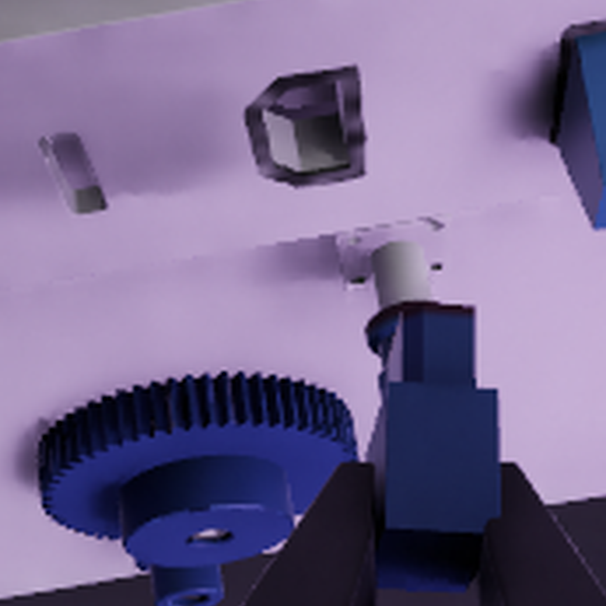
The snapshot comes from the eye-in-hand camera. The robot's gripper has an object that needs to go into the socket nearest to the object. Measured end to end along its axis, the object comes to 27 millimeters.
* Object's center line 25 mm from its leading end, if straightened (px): [470, 545]
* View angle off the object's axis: 62.9°
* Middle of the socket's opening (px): [307, 133]
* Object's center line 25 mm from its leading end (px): [427, 547]

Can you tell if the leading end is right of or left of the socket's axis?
Right

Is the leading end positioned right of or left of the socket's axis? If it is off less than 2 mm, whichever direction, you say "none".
Right
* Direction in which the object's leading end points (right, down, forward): [0.03, -0.93, 0.37]
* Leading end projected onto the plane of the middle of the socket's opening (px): [383, 118]

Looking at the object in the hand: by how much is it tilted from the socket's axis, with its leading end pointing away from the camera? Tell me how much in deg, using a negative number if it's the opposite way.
+1.4

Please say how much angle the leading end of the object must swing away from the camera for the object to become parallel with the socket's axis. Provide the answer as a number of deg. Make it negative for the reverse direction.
-1.4
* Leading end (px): [428, 338]
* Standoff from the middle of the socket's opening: 30 mm

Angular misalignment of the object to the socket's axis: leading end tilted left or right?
Right

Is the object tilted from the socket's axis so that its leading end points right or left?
Right
